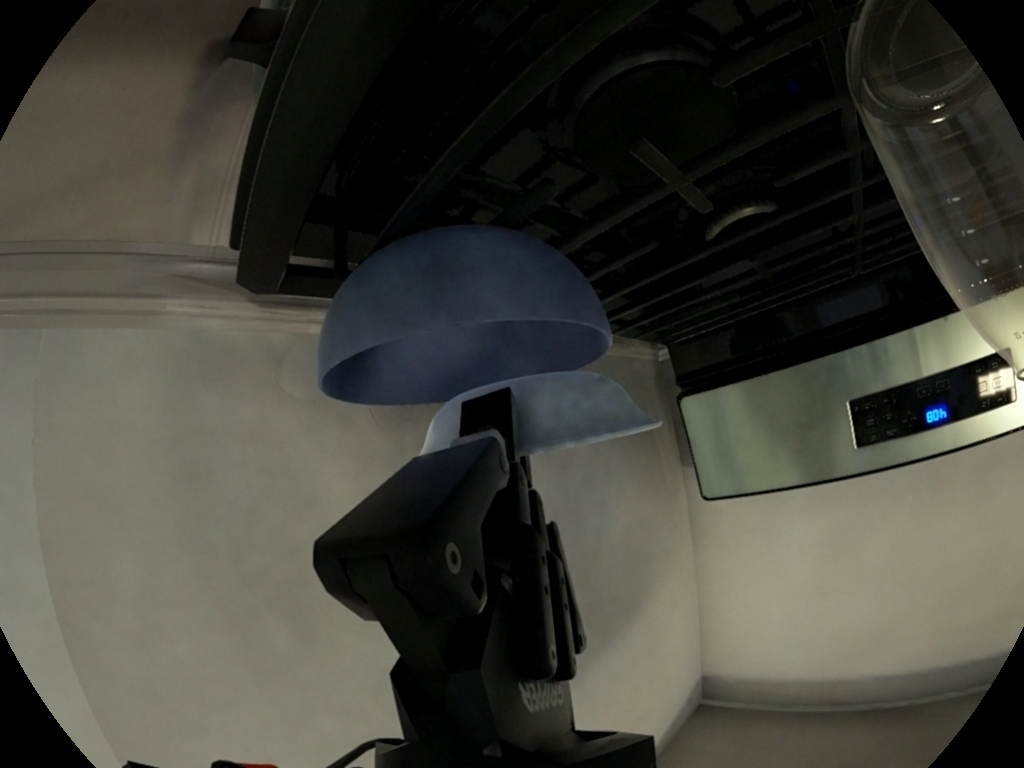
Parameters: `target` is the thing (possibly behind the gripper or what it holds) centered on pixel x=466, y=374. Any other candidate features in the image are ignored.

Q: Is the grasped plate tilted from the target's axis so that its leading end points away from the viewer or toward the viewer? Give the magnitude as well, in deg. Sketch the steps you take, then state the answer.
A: If it were straight, the grasped plate would be seen about 80° from end-on
It's seen about 82° from end-on
Its tail end leans 82 - 80 = 2° away from the viewer, so its leading end points toward the viewer
=> 2 degrees toward
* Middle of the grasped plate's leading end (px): [523, 386]
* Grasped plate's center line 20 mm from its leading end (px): [529, 422]
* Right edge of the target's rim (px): [604, 352]
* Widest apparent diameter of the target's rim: 291 px
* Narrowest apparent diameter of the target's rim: 73 px
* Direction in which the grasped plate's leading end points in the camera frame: [-0.17, -0.97, 0.15]
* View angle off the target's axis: 77 degrees
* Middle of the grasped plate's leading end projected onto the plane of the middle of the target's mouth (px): [518, 361]
